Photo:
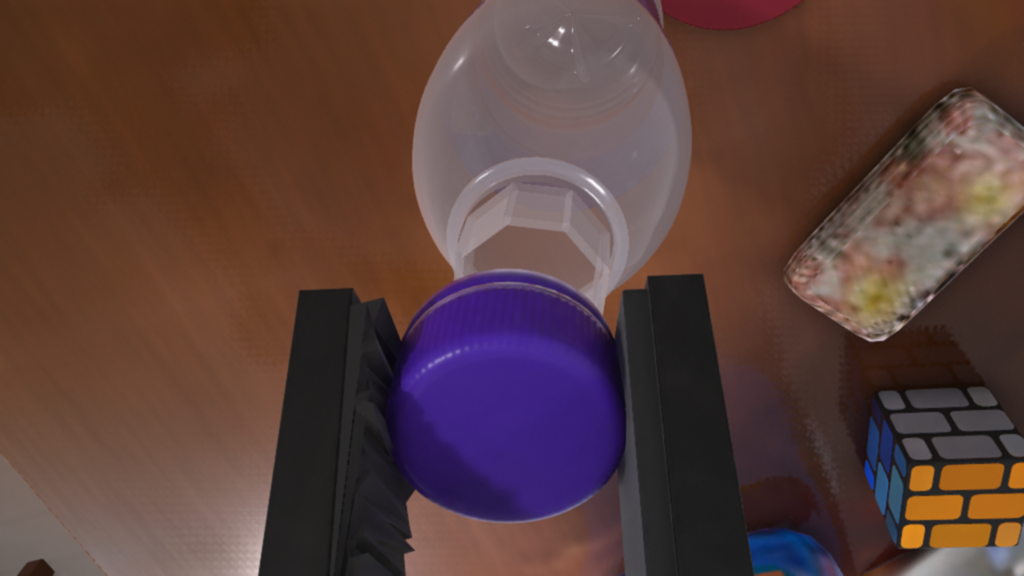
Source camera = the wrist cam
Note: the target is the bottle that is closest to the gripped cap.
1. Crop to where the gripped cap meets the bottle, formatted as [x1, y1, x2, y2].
[330, 110, 720, 500]
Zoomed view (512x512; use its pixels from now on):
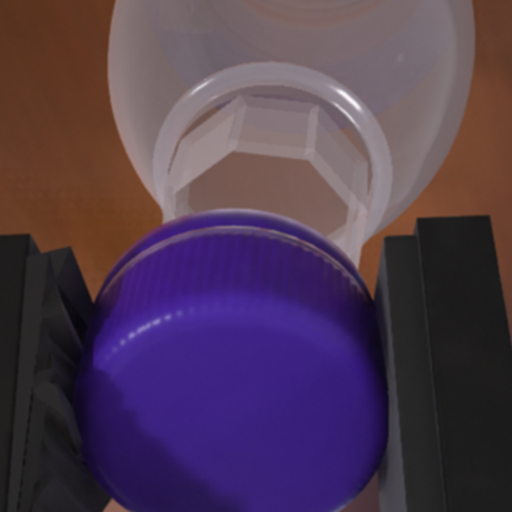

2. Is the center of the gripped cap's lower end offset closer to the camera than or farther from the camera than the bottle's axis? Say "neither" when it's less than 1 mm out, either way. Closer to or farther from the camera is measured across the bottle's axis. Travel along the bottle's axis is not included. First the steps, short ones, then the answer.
Leading end at (234, 330), bottle at (262, 234)
Gap along the axis ≈ 14.1 mm
Pushed straight on, it lands at (246, 262)
Its miss has a component of 29.5 px farther from the camera
Scale that way ≈ 7.42 px/mm
Offset = 29.5 / 7.42 = 4.0 mm
=> Farther

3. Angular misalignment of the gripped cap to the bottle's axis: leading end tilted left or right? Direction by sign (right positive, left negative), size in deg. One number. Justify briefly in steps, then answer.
Leading end at (234, 330)
10 mm back along its center line: (233, 390)
If it were straight, that would be at (224, 389)
The difference has a component of 9.4 px right
At about 10.3 px/mm, that's 9.4 / 10.3 = 0.9 mm
Its tail end leans asin(0.9 / 10) = 5° that way, so its leading end points left
=> -5
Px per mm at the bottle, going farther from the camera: 7.5
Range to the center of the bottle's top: 12.1 cm
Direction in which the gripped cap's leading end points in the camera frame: [0.00, -0.50, 0.87]
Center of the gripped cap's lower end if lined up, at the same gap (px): (251, 301)
